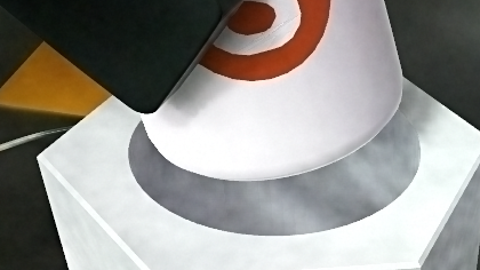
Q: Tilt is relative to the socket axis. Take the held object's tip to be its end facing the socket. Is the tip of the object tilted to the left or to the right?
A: The tip is tilted to the right.
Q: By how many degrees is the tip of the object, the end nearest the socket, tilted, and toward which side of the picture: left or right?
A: 11° to the right
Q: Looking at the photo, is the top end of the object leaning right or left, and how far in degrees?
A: Left, 11°
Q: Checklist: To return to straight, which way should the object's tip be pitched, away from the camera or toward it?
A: The tip should be pitched 3° away from the camera.
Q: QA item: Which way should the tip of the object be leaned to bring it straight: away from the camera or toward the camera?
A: The tip should be leaned 3° away from the camera.
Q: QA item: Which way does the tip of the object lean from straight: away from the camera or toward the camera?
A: The tip leans 3° toward the camera.
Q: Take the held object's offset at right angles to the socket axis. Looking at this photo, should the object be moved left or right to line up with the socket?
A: It should be moved left.
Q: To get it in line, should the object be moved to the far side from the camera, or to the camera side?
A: To the camera side, 1 mm.
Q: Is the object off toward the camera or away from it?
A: away
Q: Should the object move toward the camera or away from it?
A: toward
